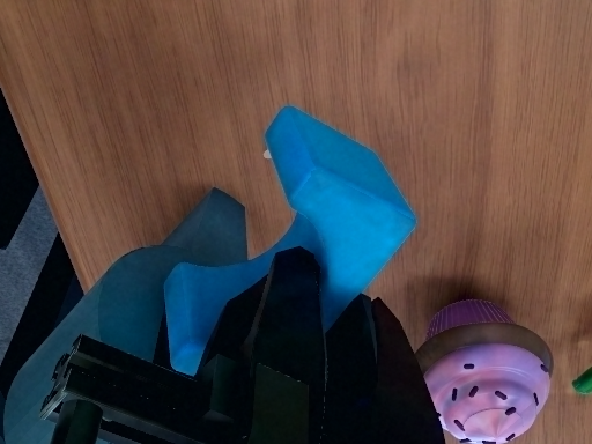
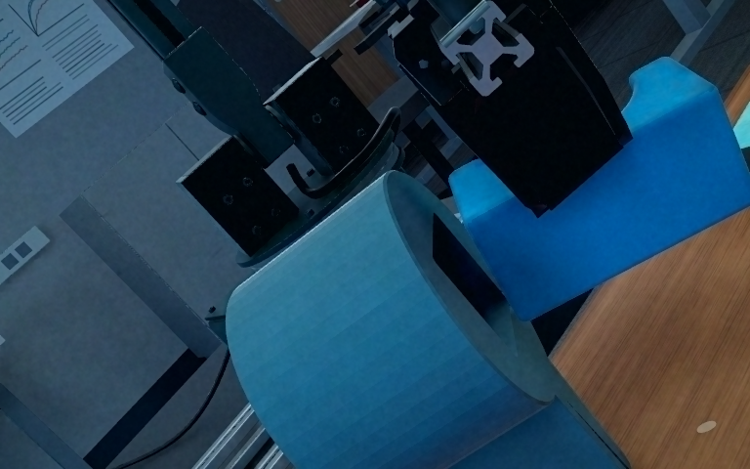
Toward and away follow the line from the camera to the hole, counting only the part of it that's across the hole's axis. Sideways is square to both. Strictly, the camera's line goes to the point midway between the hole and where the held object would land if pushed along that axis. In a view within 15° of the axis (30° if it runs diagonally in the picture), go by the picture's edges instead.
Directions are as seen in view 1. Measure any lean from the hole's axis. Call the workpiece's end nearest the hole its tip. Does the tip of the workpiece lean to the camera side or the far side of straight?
It leans to the camera side, by 7°.
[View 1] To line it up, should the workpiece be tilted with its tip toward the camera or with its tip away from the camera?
Tilt it 7° with its tip away from the camera.
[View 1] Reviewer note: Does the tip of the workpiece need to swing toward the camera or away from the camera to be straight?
The tip needs to swing 7° away from the camera.
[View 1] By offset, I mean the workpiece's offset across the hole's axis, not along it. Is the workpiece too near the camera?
Yes
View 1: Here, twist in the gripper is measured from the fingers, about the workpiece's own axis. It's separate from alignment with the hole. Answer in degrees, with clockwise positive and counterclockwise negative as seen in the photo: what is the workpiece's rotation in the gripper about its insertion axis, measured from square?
-7°
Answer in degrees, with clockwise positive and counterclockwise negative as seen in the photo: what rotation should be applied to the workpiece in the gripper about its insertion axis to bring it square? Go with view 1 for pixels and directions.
+7°
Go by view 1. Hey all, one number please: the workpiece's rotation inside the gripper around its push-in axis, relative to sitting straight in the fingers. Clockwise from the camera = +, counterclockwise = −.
-7°
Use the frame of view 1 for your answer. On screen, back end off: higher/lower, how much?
Higher, 9°
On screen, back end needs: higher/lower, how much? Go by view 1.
Lower, 9°
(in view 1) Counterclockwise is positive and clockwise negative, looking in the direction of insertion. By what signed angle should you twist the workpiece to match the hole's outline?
-8°
